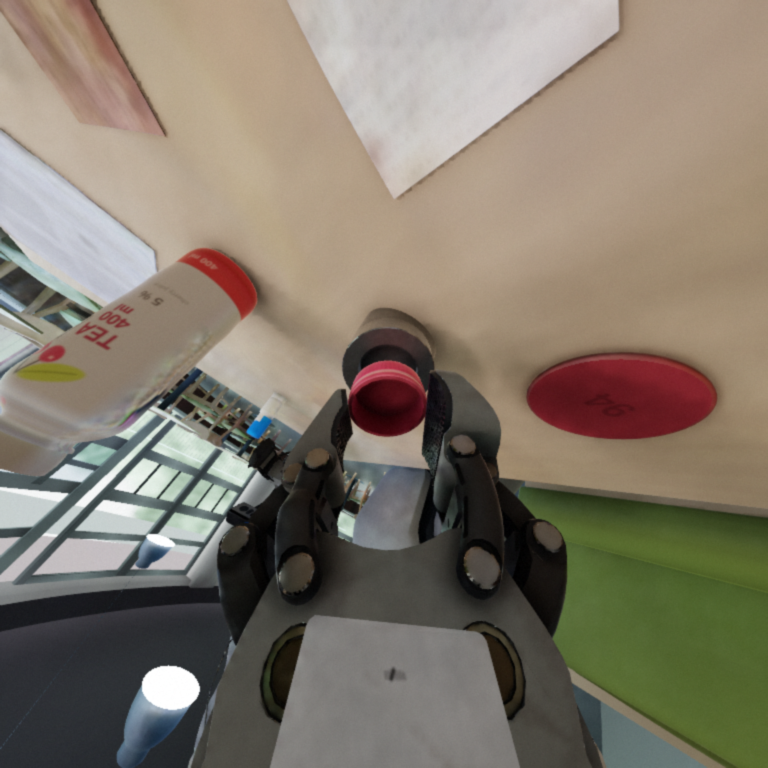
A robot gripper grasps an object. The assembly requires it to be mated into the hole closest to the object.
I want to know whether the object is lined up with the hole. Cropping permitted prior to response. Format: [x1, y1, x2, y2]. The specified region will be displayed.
[310, 300, 460, 450]
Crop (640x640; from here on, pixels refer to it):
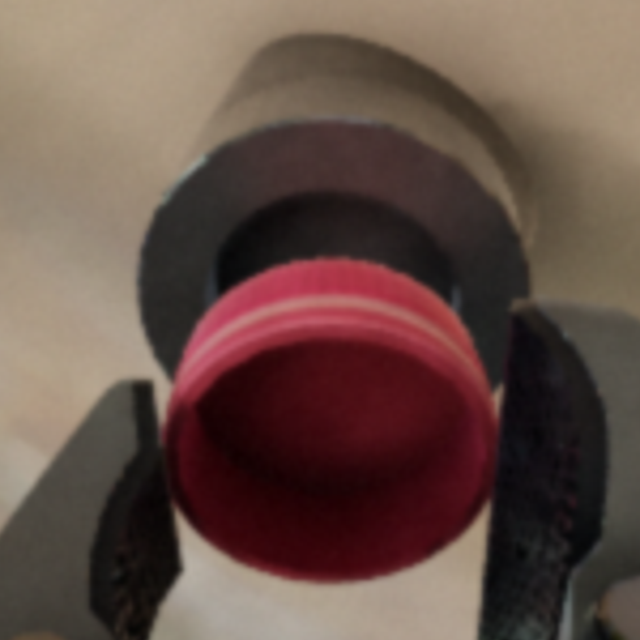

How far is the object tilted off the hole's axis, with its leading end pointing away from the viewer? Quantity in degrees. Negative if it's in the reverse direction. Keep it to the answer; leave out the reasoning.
-2

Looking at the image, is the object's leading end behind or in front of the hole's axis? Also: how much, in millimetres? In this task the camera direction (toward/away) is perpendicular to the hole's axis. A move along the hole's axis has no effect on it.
in front, 7.9 mm

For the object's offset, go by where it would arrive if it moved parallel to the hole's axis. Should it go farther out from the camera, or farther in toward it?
Farther out from the camera, 7.9 mm.

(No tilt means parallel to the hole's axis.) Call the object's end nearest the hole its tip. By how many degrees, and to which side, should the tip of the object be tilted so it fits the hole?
4° to the right

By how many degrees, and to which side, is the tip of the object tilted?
4° to the left

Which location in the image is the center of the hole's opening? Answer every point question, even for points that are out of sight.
(331, 307)

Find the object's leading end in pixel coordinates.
(329, 381)

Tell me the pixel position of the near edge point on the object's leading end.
(343, 253)

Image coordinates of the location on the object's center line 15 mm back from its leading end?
(331, 452)

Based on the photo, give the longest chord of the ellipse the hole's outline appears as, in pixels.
253 px

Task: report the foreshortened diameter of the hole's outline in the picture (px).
221 px

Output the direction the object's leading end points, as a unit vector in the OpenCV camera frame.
[0.00, -0.56, 0.83]

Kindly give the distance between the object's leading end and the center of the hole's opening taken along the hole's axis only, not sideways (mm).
34.5 mm

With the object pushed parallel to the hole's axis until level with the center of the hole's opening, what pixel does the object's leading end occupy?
(340, 266)
